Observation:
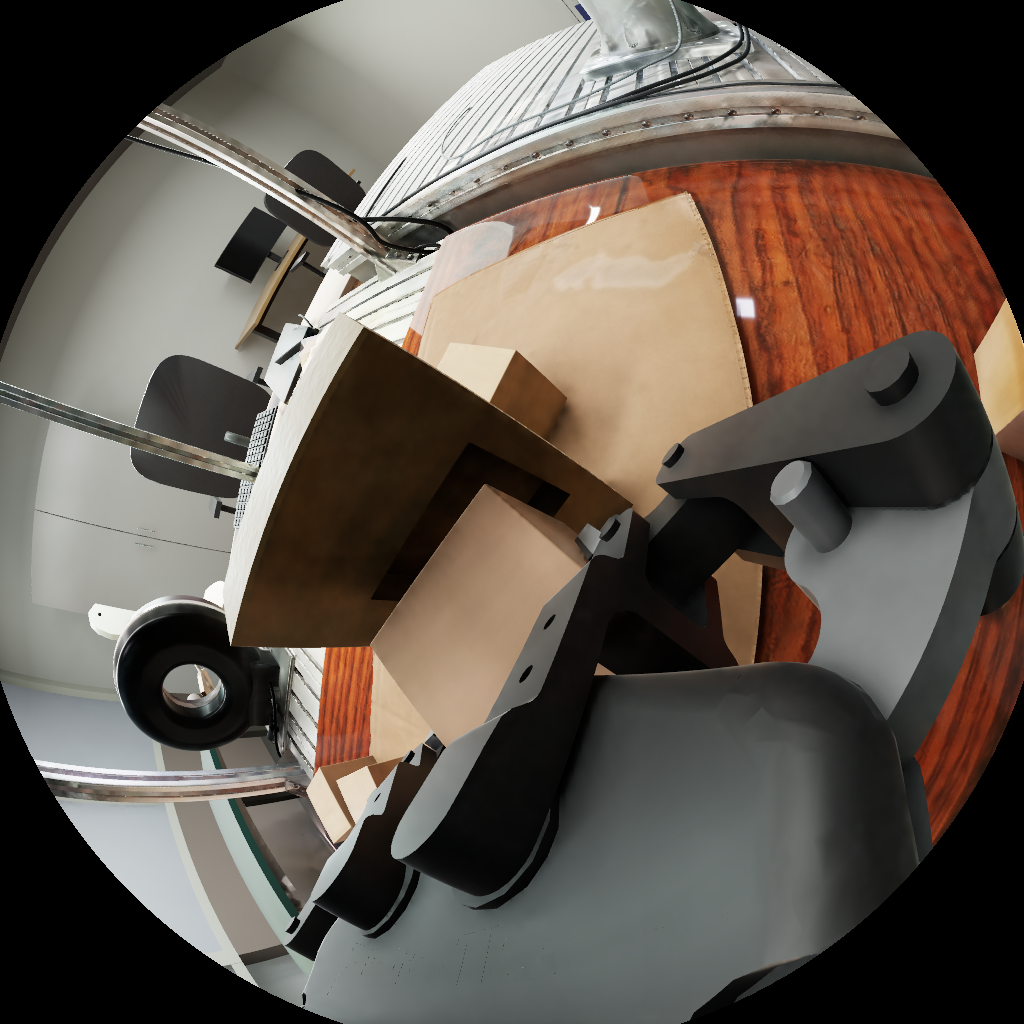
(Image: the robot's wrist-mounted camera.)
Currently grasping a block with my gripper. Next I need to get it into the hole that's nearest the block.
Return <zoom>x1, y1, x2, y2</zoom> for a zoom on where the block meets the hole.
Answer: <zoom>260, 390, 660, 790</zoom>
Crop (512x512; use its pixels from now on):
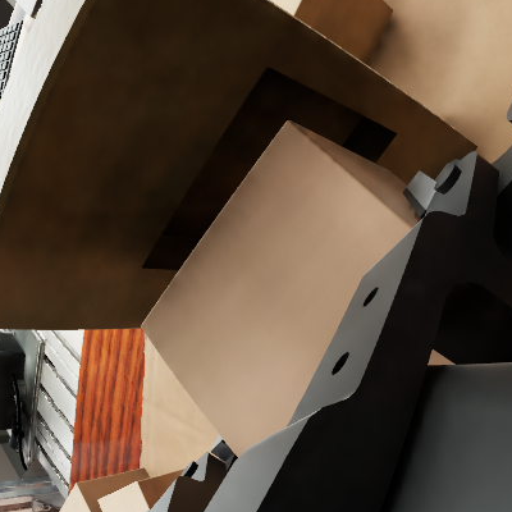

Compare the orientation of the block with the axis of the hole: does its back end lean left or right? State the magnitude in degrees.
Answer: Right, 4.0°

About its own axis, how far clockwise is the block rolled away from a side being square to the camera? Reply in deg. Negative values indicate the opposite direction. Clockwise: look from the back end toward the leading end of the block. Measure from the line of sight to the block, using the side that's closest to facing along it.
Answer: -20.8

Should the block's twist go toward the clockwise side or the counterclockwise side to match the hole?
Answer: counterclockwise

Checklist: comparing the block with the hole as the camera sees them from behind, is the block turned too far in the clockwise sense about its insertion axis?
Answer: Yes

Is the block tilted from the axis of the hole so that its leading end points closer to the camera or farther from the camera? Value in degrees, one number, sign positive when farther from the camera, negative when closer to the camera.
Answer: -6.1

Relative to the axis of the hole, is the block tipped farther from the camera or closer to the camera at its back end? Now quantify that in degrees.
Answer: Farther, 6.1°

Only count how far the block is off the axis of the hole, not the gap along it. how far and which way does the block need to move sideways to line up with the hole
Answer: 8.1 mm right

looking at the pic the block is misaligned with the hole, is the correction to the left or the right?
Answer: to the right

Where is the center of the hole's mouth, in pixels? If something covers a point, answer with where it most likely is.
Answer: x=281, y=194

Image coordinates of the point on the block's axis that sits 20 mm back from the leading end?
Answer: x=331, y=293

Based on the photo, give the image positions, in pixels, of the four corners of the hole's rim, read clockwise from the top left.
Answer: x=267, y=66, x=397, y=133, x=292, y=272, x=141, y=268

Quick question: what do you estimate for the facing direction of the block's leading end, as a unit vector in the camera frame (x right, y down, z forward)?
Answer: [-0.67, -0.58, 0.46]

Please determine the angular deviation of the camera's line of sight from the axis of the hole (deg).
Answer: 55.6°

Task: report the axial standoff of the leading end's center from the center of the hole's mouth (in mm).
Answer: 10.8 mm

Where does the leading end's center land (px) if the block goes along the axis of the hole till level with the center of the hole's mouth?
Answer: x=258, y=212

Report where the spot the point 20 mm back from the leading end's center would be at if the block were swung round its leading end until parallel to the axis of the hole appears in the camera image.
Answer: x=325, y=295
